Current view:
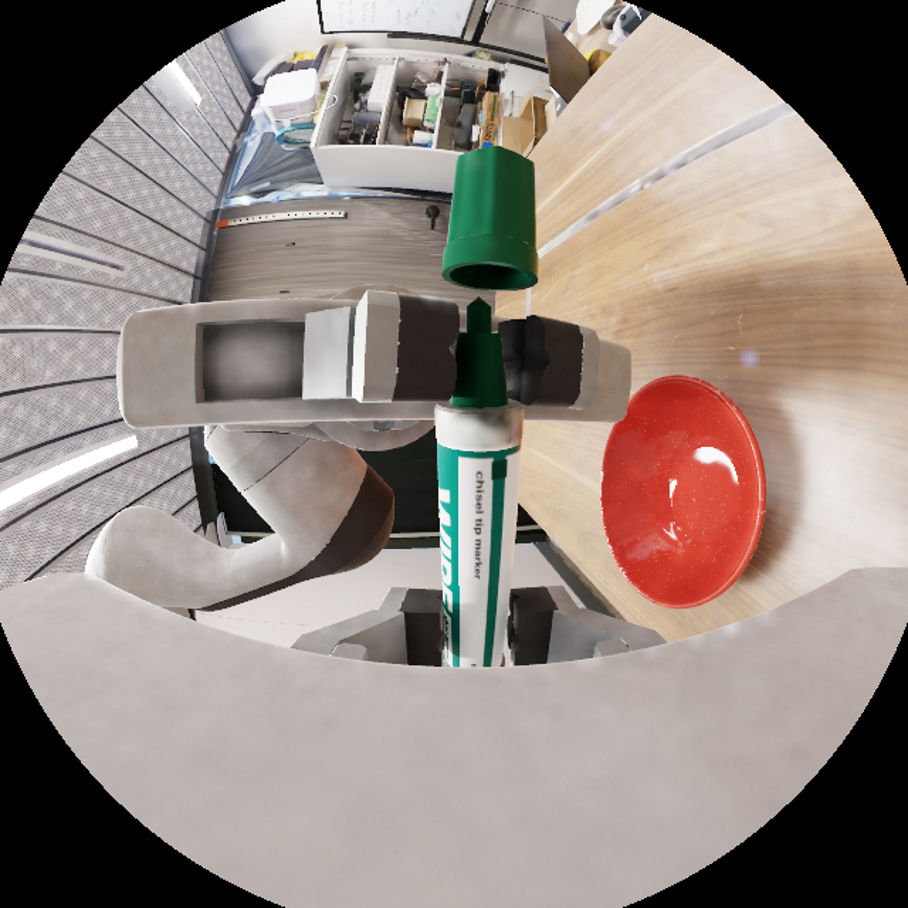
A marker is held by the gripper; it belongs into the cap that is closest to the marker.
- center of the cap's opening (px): (489, 278)
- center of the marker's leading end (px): (478, 296)
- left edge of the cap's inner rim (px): (449, 276)
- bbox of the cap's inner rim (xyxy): [449, 264, 530, 289]
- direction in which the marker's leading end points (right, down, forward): [-0.02, -0.95, -0.32]
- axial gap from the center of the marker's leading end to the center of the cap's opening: 3.8 mm
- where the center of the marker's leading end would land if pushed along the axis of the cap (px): (479, 277)
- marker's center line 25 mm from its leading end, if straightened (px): (470, 430)
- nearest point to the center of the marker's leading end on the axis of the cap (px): (488, 297)

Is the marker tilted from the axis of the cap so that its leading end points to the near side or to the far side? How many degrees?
7° to the near side

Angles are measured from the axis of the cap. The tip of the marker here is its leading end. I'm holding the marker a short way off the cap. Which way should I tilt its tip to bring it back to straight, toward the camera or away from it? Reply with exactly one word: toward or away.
away

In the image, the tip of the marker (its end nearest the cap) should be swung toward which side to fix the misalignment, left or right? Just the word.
right

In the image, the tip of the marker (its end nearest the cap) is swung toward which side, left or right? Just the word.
left

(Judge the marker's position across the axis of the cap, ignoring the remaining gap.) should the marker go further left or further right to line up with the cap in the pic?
further right

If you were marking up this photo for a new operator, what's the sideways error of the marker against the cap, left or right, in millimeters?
Left, 1.9 mm
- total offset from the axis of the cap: 1.9 mm
